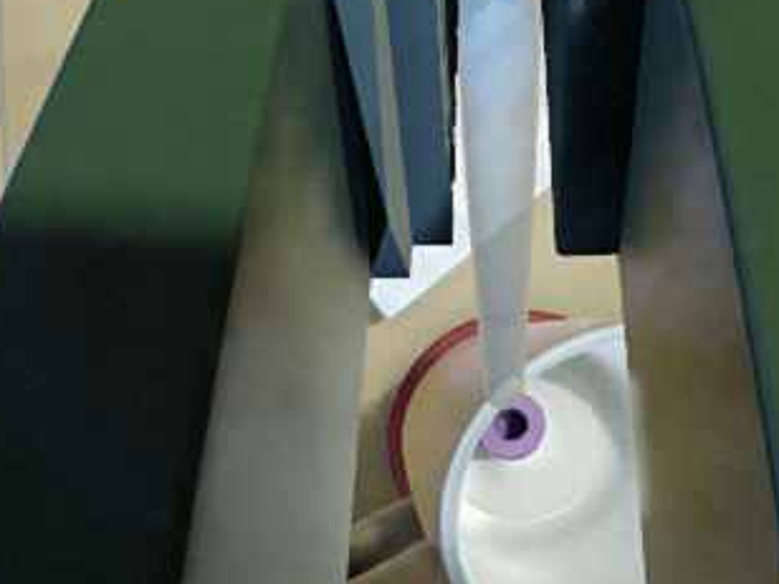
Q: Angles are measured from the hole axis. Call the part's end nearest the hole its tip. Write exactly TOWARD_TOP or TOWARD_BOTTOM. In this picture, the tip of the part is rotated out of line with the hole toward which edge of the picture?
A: TOWARD_BOTTOM
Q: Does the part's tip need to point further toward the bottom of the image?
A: No
